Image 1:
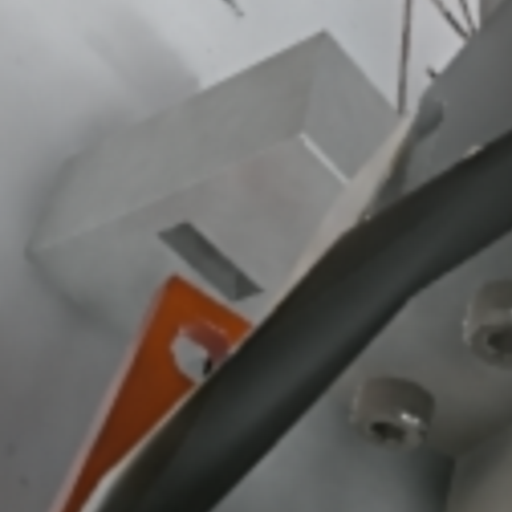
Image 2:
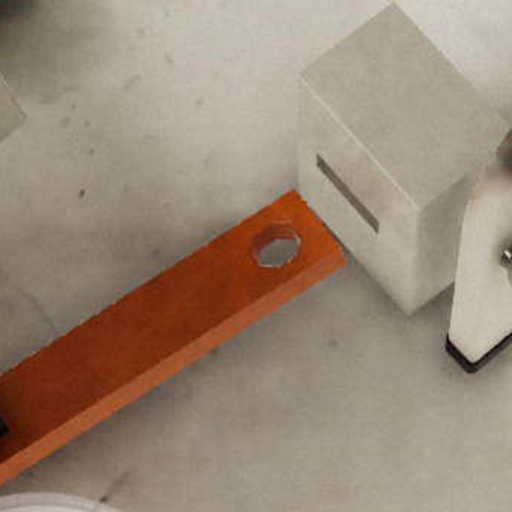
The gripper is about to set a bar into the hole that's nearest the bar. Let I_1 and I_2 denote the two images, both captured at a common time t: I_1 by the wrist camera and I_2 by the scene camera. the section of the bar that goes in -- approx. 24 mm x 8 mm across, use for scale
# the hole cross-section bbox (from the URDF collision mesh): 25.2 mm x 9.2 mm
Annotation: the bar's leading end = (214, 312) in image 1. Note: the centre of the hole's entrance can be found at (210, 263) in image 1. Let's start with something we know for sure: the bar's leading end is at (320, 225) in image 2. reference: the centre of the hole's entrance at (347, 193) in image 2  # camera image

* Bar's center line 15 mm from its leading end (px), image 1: (190, 367)
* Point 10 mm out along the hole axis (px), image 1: (200, 300)
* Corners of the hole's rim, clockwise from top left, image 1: (155, 234), (187, 220), (264, 291), (232, 303)
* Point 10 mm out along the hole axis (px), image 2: (317, 216)
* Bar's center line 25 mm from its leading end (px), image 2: (239, 277)
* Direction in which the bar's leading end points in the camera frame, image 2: [0.84, -0.53, 0.08]
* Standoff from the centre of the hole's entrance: 11.6 mm
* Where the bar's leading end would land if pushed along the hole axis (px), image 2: (354, 199)
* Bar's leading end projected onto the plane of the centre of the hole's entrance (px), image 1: (225, 269)
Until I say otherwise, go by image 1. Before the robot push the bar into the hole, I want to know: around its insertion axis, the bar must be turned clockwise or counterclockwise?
Clockwise
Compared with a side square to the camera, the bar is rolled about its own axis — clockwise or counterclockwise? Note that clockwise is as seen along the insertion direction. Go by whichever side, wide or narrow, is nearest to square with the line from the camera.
Clockwise
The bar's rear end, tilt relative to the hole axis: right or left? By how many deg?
7° left
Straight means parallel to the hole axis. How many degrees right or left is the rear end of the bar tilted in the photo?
7° left.
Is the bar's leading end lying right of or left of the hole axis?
Right
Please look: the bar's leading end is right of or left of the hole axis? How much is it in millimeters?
3.3 mm right
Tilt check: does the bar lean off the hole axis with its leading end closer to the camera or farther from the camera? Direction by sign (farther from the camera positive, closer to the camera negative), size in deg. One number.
2
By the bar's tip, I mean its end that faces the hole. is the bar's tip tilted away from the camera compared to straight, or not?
yes
